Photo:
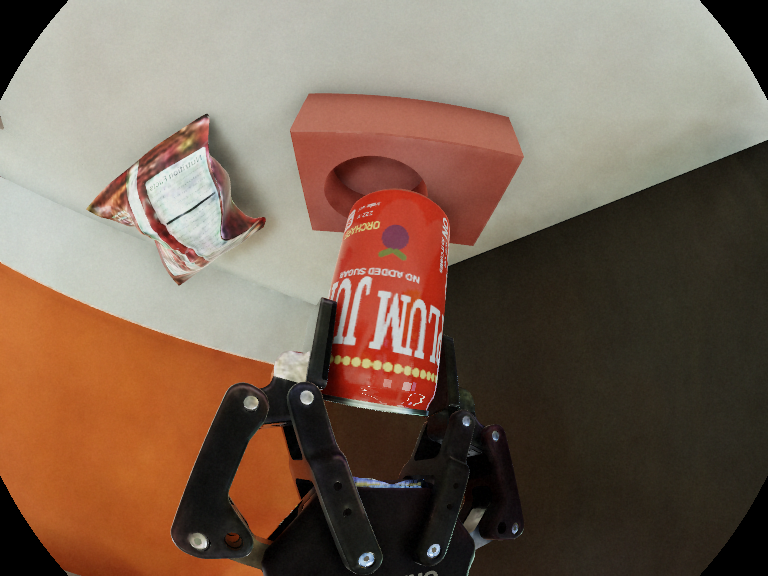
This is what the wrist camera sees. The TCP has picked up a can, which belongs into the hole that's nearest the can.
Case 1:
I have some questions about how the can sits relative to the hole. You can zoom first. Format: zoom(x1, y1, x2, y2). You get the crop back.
zoom(240, 90, 630, 480)
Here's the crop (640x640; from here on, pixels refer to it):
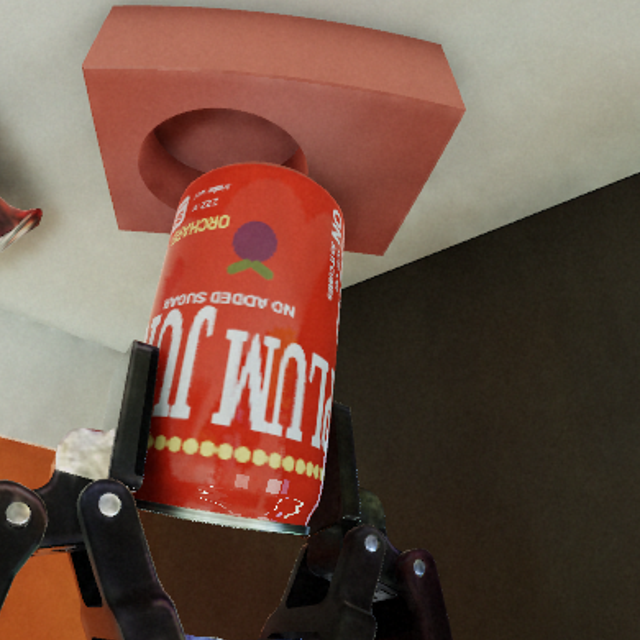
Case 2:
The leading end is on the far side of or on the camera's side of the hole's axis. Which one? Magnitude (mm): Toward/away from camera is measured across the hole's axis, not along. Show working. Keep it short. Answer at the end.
Leading end at x=263, y=207, hole at x=221, y=172
Gap along the axis ≈ 7.1 mm
Pushed straight in, it lands at x=264, y=192
Its miss has a component of 15.9 px away from the camera
Scale that way ≈ 1.85 px/mm
Offset = 15.9 / 1.85 = 8.6 mm
Final answer: Far side, 8.6 mm
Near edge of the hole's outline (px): x=223, y=108
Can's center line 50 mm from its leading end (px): x=242, y=339
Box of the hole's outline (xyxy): [138, 108, 307, 222]
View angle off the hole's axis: 48°
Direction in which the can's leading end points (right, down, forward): [0.15, -0.91, 0.39]
